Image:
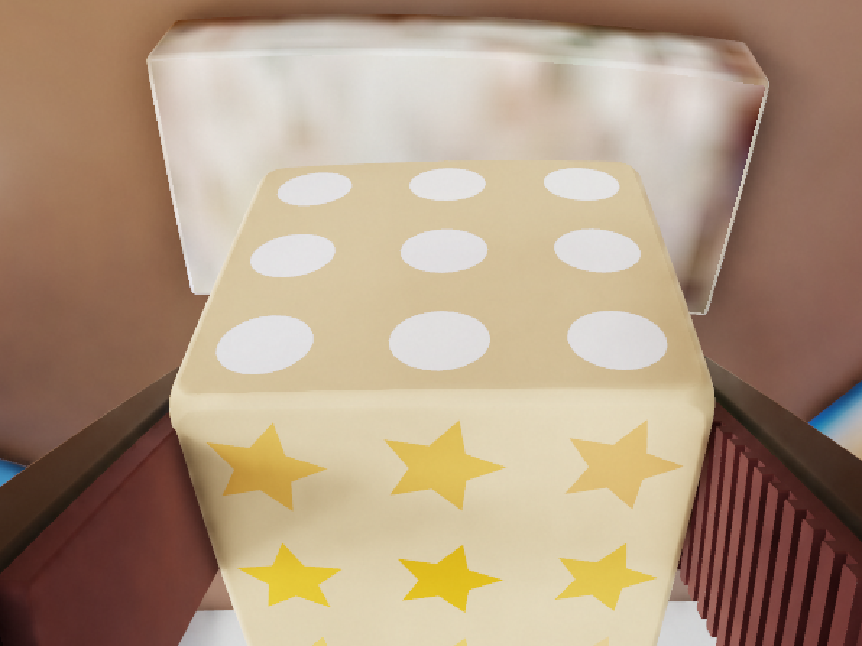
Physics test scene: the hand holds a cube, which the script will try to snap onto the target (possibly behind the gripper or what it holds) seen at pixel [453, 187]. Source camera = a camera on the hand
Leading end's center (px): (454, 311)
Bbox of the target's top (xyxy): [142, 56, 773, 318]
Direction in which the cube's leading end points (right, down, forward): [0.02, -0.71, 0.71]
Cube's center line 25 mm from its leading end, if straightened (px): (449, 422)
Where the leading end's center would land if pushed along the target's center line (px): (459, 189)

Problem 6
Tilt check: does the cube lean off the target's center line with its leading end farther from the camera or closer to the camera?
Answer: Farther

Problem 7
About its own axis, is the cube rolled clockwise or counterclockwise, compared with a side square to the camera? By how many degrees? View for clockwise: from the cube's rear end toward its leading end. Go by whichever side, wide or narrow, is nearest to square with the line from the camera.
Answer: 3° counterclockwise

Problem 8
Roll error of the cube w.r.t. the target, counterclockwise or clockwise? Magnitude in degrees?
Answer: 3° counterclockwise

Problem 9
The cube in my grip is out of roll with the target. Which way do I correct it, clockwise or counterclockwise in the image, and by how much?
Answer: Clockwise, by 3°.
